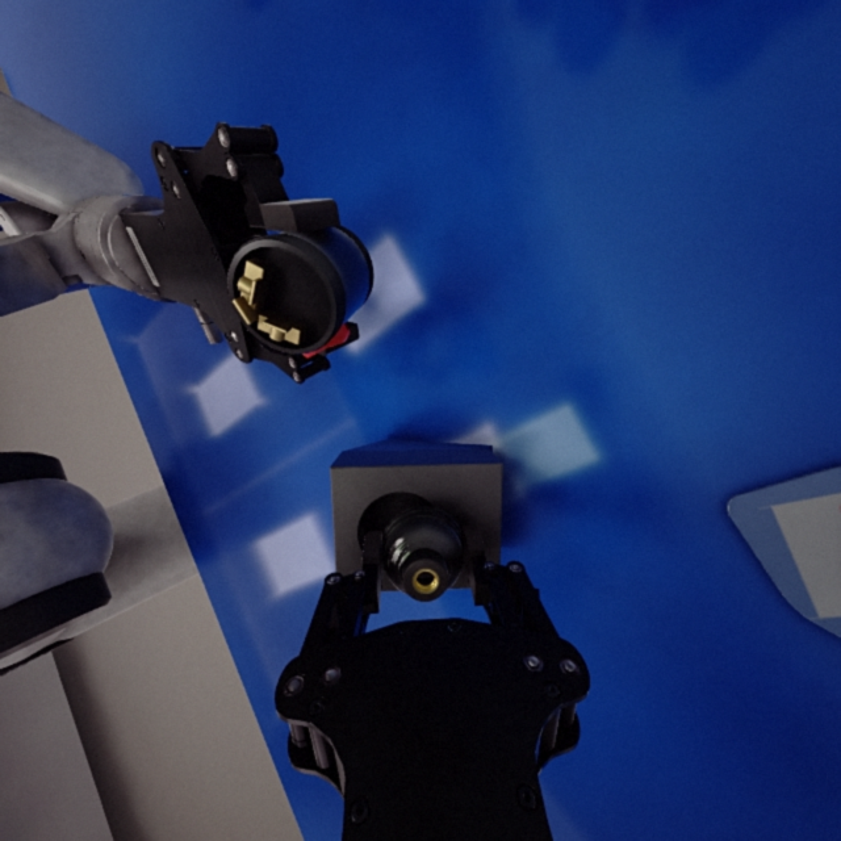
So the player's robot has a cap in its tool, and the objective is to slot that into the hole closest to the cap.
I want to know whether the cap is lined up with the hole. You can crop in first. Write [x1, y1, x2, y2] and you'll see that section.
[320, 440, 530, 650]
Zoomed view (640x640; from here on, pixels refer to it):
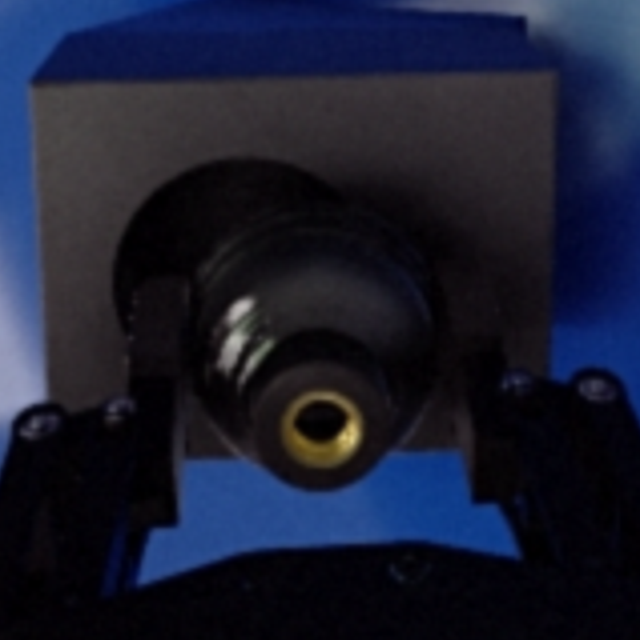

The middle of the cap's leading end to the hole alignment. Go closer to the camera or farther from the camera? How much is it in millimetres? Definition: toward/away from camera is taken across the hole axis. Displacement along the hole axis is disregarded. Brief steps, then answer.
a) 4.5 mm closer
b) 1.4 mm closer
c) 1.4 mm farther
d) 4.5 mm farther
Leading end at (312, 318), hole at (245, 283)
Gap along the axis ≈ 4.2 mm
Pushed straight in, it lands at (310, 305)
Its miss has a component of 24.9 px farther from the camera
Scale that way ≈ 5.5 px/mm
Offset = 24.9 / 5.5 = 4.5 mm
Answer: a

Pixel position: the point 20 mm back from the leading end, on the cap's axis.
(317, 384)

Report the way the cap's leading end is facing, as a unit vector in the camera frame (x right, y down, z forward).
[-0.04, -0.12, 0.99]

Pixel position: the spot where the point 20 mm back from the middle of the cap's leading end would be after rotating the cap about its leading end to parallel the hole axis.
(318, 388)
